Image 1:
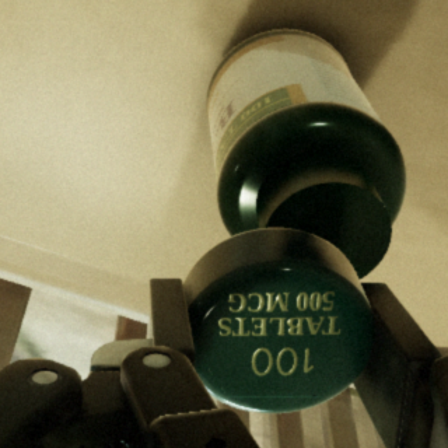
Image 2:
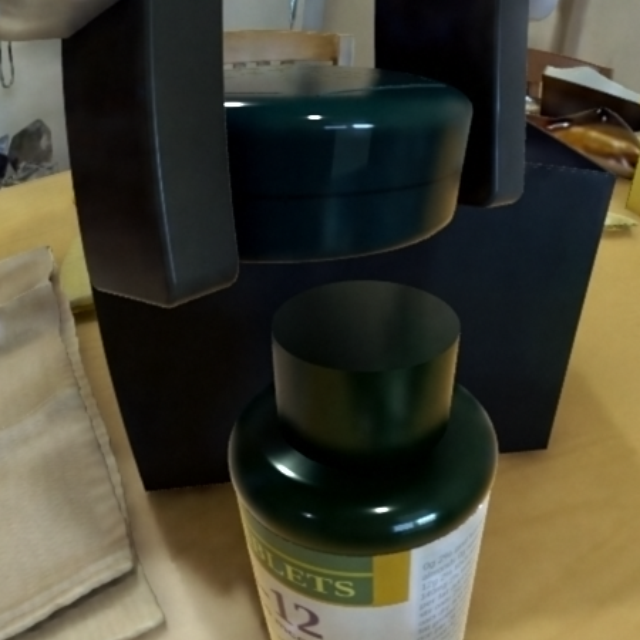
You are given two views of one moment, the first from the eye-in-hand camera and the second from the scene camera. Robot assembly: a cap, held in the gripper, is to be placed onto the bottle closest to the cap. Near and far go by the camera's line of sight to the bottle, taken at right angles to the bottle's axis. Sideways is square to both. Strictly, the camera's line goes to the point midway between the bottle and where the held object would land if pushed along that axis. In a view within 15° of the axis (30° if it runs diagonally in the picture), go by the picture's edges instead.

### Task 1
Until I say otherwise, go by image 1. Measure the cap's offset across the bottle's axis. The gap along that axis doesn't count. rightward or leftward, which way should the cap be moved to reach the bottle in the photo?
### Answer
rightward
